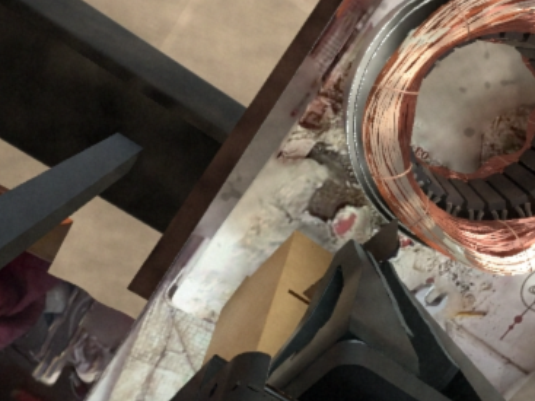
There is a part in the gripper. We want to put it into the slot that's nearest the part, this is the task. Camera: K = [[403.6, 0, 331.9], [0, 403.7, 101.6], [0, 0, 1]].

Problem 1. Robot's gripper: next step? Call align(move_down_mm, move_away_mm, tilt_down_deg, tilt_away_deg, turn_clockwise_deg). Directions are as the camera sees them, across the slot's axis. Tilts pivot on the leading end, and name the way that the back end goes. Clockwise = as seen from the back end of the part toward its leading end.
align(-5.0, 0.3, 0, 1, -9)
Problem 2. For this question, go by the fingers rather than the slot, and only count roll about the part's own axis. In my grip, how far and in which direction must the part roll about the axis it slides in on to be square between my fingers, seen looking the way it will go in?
10° counterclockwise
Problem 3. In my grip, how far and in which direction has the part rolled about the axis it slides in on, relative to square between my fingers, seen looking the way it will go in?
10° clockwise
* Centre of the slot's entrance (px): (299, 297)
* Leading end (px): (312, 301)
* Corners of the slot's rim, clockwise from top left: (289, 288), (311, 303), (310, 306), (287, 292)
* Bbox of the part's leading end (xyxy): [302, 291, 322, 310]
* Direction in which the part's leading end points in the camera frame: [-0.58, 0.69, 0.42]
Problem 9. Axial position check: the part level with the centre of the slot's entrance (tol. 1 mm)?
No
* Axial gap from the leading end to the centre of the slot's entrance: 5.7 mm
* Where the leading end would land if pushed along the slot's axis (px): (305, 307)
